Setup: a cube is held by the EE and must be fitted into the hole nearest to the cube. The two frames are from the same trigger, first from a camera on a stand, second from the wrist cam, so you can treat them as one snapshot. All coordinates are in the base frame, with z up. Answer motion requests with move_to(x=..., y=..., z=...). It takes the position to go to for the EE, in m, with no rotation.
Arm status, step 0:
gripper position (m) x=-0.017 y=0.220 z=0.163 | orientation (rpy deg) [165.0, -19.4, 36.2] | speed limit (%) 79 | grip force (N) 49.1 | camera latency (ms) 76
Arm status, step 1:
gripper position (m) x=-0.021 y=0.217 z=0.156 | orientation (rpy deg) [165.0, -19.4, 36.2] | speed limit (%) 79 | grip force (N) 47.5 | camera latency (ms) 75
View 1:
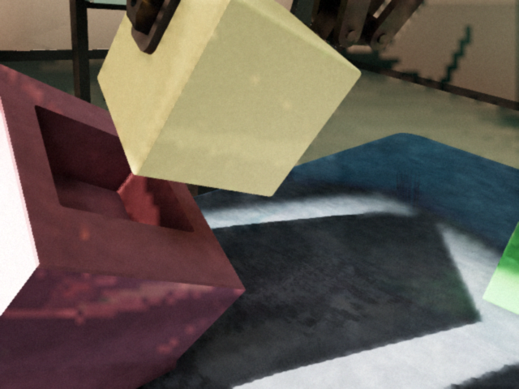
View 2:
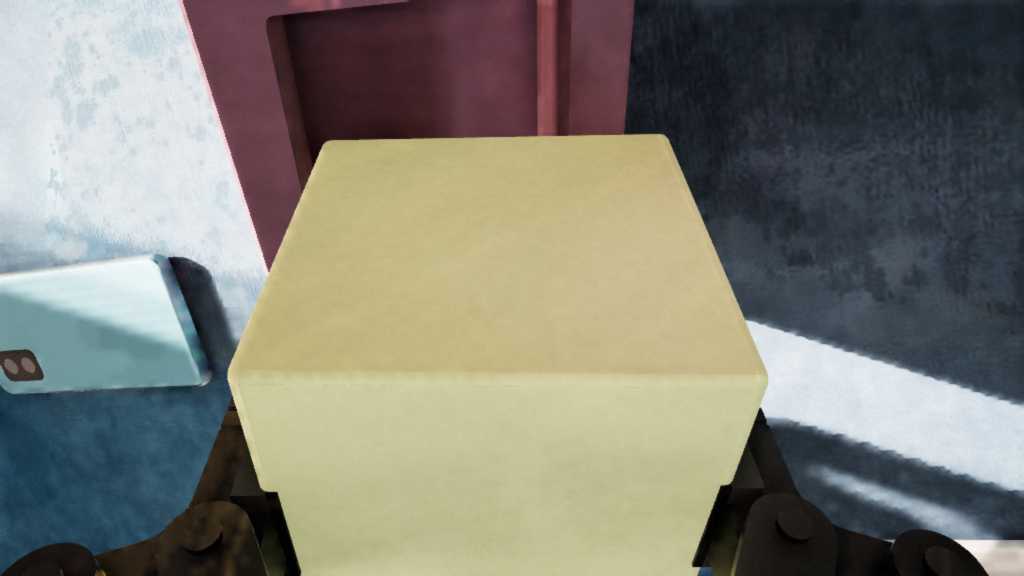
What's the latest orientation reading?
[165.0, -19.4, 36.2]
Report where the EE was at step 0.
x=-0.017 y=0.220 z=0.163
